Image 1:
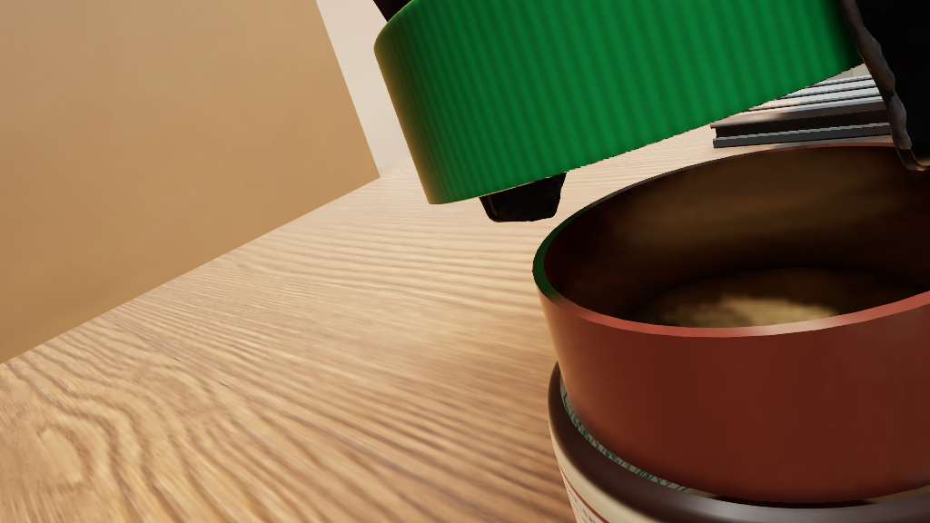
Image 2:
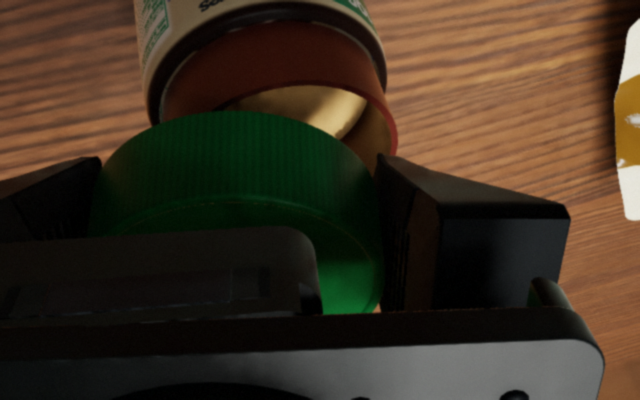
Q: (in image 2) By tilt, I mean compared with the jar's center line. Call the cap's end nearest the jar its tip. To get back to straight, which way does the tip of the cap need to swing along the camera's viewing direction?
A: Toward the camera
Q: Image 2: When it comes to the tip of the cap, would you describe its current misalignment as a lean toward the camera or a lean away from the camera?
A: Away
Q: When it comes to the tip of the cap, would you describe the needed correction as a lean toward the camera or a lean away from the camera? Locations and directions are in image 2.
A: Toward
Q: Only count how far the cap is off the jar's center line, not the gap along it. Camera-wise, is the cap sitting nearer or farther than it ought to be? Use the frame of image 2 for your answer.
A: nearer
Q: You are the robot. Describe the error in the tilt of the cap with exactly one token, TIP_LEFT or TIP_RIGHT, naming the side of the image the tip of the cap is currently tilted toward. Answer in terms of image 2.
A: TIP_RIGHT
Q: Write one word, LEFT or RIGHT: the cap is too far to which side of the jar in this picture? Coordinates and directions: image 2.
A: LEFT
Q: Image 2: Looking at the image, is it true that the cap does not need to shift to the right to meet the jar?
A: No
